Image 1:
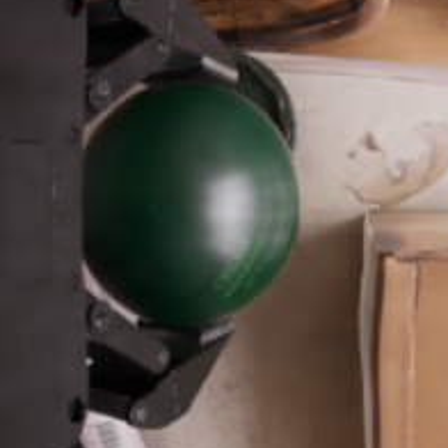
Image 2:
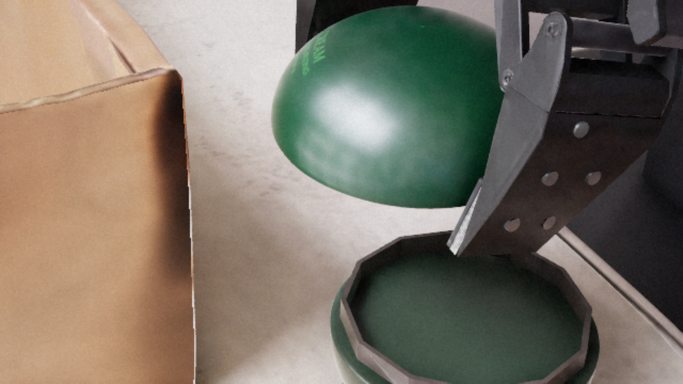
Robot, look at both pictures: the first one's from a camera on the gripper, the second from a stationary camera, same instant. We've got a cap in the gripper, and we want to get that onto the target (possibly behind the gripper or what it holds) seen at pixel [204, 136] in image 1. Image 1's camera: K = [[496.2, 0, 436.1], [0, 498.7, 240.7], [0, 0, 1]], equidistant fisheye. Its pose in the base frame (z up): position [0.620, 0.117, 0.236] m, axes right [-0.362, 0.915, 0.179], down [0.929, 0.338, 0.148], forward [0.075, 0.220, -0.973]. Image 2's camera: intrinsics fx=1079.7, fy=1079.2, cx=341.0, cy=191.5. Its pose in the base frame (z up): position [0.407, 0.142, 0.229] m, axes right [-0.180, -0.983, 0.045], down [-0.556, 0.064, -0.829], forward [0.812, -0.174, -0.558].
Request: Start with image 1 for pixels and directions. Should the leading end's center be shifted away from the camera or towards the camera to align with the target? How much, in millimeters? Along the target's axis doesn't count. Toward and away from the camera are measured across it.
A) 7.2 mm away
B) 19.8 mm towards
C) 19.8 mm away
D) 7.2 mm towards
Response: A
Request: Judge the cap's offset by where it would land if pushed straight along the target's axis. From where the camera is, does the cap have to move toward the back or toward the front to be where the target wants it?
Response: back
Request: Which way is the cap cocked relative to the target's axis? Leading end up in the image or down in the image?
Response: Down
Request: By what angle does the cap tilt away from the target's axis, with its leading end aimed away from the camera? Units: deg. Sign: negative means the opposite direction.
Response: 2
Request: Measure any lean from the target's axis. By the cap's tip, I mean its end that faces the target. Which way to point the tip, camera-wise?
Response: Toward the camera.
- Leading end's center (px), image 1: (183, 204)
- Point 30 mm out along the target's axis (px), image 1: (180, 131)
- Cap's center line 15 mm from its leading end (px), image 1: (168, 205)
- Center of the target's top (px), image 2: (466, 303)
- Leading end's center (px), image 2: (413, 123)
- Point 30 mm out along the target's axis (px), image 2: (479, 215)
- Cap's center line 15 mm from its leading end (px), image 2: (417, 75)
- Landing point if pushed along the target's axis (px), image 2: (399, 263)
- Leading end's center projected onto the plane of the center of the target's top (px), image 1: (219, 195)
